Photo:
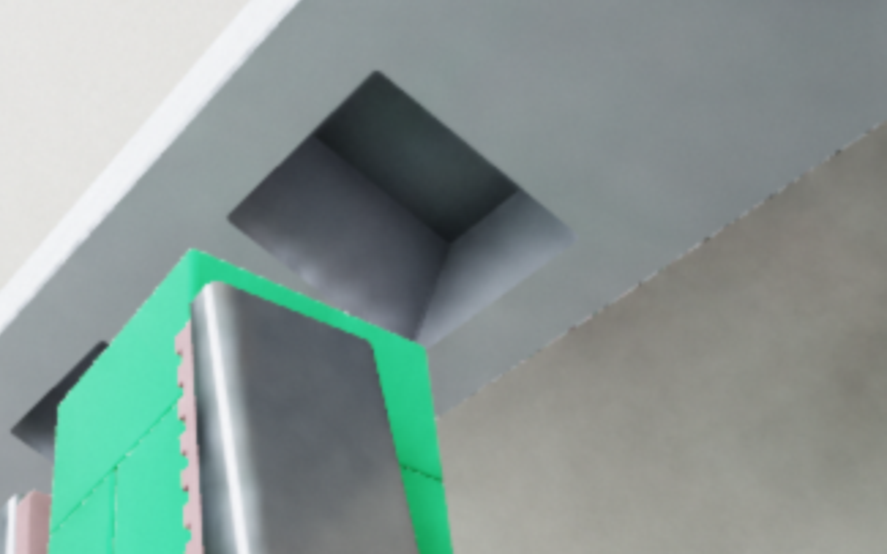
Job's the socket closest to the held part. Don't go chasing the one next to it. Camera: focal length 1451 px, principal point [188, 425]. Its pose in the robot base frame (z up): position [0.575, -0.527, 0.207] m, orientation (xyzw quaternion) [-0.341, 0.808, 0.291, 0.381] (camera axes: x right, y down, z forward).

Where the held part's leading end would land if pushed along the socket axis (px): [305, 226]

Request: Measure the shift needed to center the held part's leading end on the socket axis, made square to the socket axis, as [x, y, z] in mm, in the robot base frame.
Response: [-7.9, -6.7, -6.3]
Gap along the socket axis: 29.1 mm

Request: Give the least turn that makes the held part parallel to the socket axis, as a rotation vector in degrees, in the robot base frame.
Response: [-1, 19, -2]

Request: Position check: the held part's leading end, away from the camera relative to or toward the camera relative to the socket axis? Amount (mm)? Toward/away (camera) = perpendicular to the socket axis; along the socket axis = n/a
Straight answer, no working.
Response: Away, 5.5 mm

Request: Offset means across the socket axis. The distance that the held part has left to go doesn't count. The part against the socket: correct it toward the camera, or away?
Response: toward the camera
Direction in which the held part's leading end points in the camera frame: [0.00, -0.79, 0.62]

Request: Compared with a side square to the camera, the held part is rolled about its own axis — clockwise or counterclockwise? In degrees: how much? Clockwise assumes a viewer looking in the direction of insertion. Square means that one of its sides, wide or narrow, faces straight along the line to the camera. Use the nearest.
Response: Clockwise, 33 degrees

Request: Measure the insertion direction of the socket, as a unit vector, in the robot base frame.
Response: [0.65, -0.06, -0.76]
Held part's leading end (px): [237, 377]

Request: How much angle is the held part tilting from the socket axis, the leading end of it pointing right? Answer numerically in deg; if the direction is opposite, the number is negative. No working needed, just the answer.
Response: -19

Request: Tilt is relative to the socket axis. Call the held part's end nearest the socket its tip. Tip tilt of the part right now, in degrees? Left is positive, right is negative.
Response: +19°
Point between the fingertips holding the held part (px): [173, 446]
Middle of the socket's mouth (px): [394, 227]
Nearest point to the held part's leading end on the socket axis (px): [335, 383]

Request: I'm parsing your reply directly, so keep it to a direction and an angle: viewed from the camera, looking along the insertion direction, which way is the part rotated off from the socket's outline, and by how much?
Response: counterclockwise 2°
